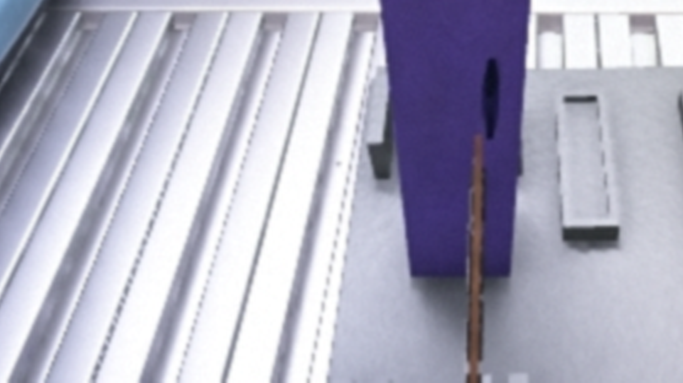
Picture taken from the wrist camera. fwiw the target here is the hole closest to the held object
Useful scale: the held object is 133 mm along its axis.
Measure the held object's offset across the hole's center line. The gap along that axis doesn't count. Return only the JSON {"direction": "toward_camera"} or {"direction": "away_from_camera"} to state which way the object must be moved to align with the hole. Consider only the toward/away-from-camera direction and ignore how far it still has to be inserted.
{"direction": "away_from_camera"}

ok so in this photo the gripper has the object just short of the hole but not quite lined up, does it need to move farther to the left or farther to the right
farther to the right

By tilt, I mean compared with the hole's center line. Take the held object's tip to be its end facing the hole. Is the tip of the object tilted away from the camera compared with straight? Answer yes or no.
no
